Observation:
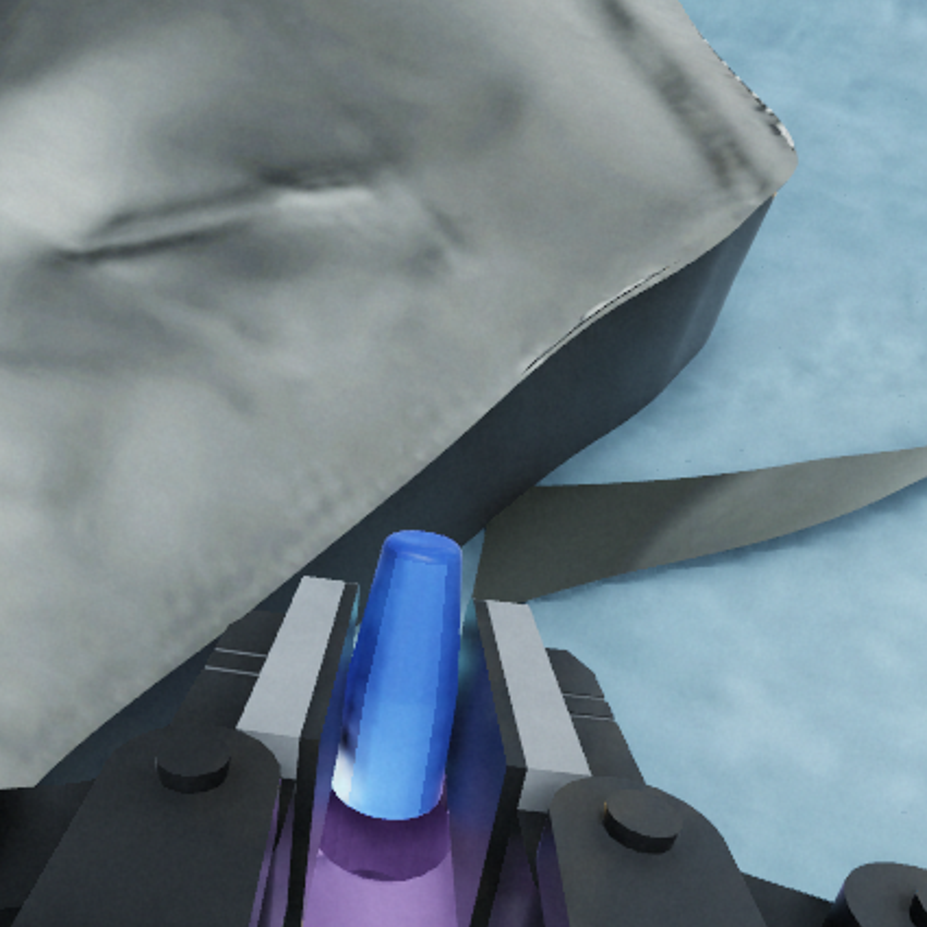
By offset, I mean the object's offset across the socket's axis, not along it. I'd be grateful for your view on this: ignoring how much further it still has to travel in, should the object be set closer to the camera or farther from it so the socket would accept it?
closer
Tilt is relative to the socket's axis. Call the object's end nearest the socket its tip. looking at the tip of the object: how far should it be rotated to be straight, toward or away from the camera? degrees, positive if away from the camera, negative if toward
+8°
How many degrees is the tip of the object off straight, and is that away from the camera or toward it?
8°, toward the camera
